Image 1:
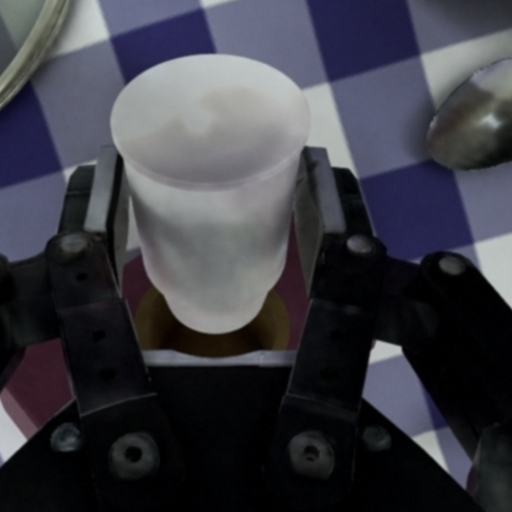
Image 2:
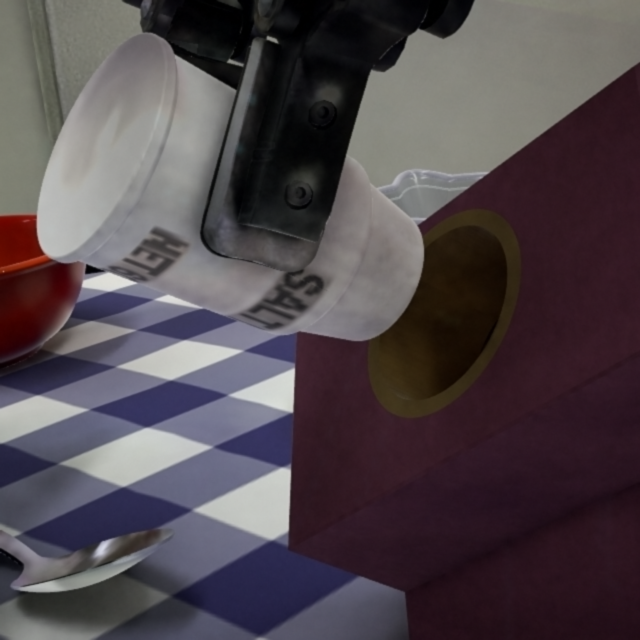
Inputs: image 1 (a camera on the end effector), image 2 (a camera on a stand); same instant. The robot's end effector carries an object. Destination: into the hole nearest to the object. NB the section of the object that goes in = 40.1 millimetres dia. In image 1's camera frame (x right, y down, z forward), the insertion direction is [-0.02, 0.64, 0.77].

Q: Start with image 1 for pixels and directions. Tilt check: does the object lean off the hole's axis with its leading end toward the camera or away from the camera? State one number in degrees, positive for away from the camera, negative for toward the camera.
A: -1.4

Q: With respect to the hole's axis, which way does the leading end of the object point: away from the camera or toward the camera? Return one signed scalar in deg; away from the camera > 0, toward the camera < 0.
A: -1.4

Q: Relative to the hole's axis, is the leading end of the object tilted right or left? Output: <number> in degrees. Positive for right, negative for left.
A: 1.9

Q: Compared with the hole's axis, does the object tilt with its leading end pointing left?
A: no
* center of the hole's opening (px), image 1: (212,324)
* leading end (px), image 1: (215,296)
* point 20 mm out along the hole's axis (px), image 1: (212,286)
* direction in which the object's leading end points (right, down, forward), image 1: [0.01, 0.66, 0.75]
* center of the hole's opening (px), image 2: (440,311)
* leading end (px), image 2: (384,280)
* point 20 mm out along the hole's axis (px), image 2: (369,275)
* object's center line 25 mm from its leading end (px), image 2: (291,236)
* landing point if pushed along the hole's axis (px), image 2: (438,308)
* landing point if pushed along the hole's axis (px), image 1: (215,325)

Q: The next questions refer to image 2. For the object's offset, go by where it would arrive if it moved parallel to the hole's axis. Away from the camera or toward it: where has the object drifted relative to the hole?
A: Away from it
